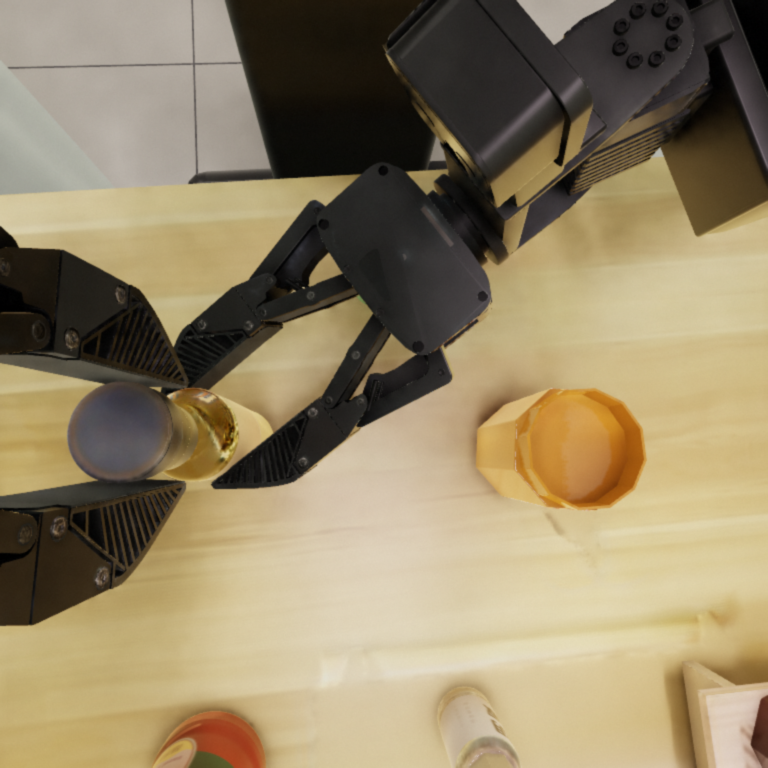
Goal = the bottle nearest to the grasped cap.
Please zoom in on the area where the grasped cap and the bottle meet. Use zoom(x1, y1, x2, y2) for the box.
zoom(80, 380, 220, 520)
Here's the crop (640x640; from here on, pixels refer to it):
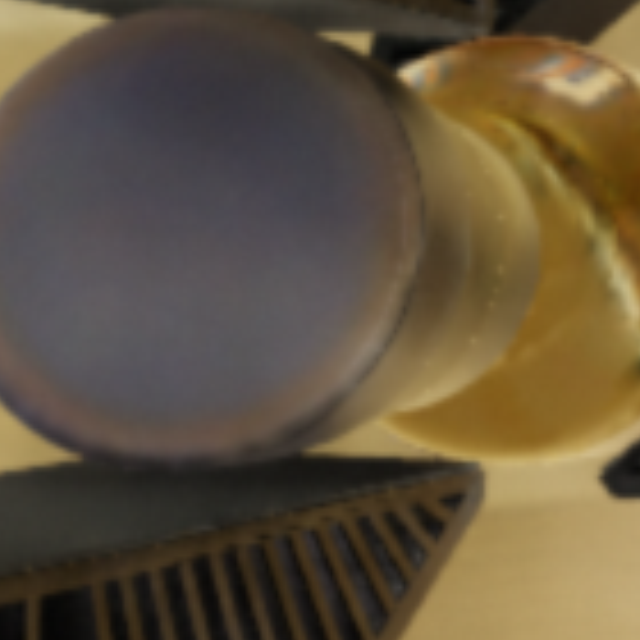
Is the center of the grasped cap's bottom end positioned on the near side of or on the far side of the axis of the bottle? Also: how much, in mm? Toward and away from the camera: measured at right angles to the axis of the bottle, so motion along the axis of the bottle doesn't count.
near side, 2.0 mm
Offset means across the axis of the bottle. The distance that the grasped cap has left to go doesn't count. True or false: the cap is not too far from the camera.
True
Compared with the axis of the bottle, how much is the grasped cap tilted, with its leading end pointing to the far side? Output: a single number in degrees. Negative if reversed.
+1.4
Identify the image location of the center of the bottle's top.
(417, 235)
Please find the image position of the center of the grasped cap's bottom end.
(388, 260)
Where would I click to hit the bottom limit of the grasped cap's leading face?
(359, 413)
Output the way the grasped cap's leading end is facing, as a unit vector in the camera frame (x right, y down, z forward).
[-0.08, 0.13, 0.99]
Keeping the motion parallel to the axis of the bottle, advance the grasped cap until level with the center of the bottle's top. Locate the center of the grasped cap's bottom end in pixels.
(434, 266)
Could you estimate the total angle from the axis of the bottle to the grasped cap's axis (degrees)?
1.4 degrees
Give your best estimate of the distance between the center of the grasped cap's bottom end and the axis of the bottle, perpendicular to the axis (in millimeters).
3.3 mm
